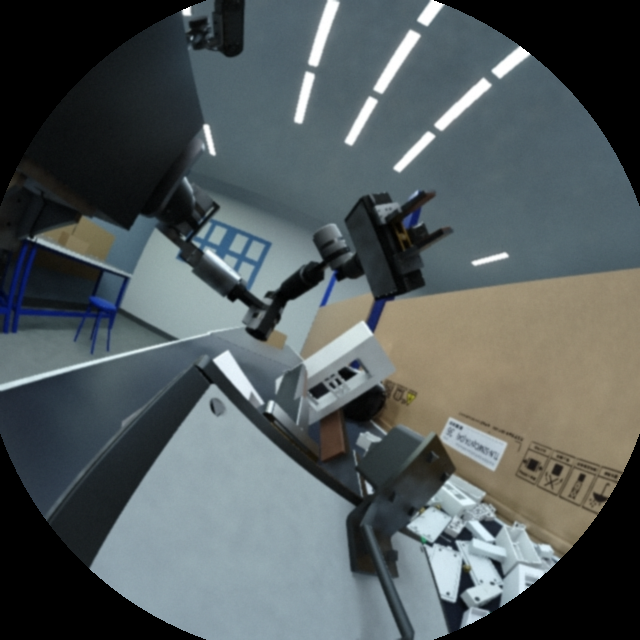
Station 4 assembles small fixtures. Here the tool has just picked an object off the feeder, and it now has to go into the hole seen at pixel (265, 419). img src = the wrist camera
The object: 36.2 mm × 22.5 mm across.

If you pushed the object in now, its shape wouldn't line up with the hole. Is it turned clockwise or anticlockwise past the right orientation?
It's turned anticlockwise past it.
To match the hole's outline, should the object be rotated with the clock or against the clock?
with
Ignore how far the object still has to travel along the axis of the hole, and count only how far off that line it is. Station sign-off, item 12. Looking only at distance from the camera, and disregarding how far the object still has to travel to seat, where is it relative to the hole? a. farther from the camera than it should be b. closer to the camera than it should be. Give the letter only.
a
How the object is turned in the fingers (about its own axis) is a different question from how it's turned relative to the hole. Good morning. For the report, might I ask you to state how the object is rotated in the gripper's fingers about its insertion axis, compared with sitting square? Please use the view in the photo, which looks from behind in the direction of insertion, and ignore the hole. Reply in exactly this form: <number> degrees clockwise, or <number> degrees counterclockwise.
6 degrees counterclockwise
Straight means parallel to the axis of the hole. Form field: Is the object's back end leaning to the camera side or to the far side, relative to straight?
The back end leans 13° to the camera side.
